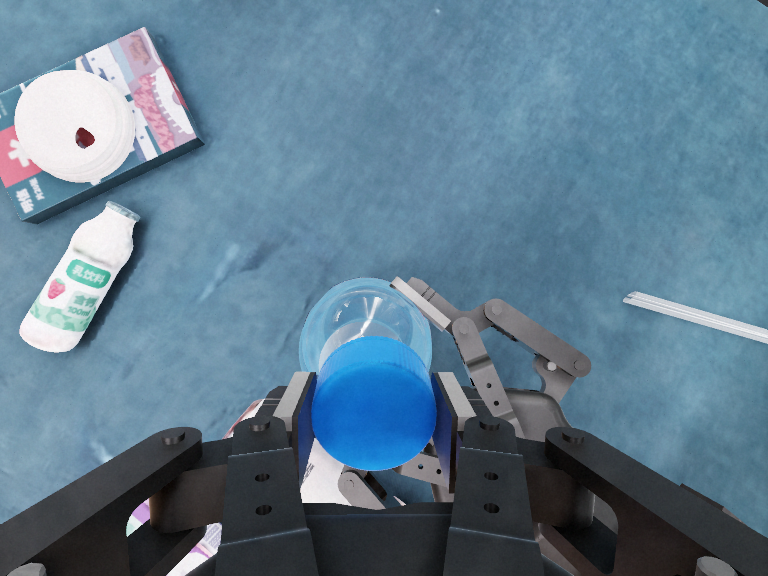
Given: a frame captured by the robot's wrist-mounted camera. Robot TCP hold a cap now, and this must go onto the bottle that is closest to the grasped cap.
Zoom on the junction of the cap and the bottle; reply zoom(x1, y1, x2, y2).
zoom(250, 300, 440, 490)
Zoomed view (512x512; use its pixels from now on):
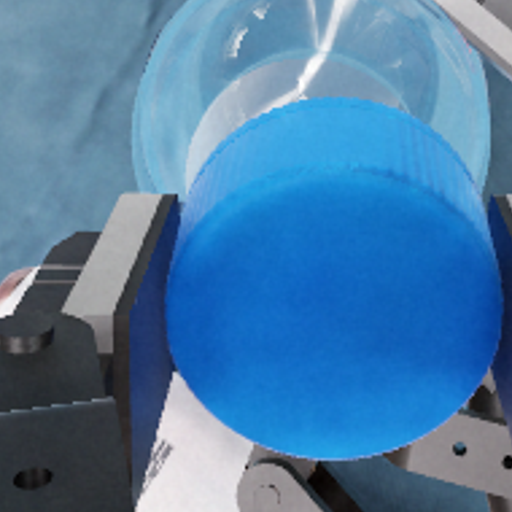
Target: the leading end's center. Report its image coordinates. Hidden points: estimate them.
(334, 236)
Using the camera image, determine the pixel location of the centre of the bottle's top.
(306, 179)
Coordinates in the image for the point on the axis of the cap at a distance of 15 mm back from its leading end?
(334, 299)
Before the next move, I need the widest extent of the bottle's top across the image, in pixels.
245
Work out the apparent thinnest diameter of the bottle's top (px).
239
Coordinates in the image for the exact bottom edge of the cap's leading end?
(333, 367)
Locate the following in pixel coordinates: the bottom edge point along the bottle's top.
(306, 301)
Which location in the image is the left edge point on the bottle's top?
(183, 179)
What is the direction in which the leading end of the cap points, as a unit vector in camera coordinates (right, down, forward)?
[-0.02, -0.29, 0.96]
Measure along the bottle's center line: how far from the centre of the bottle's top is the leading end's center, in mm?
Can't tell exactly from nearly end-on: about 0 to 11 mm. A look from the side would help.
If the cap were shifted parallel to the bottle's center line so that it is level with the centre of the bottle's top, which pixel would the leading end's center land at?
(333, 225)
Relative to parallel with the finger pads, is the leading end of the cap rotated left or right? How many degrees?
0°
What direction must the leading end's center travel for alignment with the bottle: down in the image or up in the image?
up
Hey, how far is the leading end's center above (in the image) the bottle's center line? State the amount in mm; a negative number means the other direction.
-6.5
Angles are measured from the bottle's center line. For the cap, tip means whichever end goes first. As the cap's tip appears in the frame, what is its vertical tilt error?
Tip tilted up
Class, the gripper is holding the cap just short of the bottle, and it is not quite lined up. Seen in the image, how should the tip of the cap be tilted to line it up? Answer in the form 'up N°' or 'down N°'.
down 17°
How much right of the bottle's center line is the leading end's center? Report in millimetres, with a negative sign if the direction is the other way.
3.8
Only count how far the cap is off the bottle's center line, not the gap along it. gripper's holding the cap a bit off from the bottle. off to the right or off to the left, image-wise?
to the right
